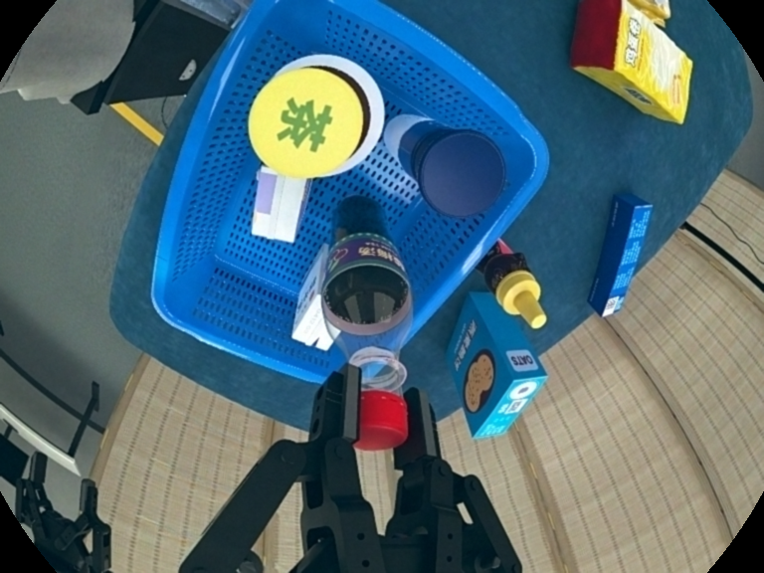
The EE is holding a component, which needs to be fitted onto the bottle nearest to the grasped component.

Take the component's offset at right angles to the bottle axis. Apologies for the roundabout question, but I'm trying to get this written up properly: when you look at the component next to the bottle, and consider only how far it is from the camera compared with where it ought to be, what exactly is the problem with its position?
It's too close to the camera
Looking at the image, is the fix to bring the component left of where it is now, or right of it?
The fix is to bring it right.
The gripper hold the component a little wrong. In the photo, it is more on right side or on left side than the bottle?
Left side
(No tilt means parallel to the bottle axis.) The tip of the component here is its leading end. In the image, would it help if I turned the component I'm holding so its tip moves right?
No
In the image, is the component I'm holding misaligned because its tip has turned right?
Yes
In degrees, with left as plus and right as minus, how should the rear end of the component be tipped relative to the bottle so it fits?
-5.3°
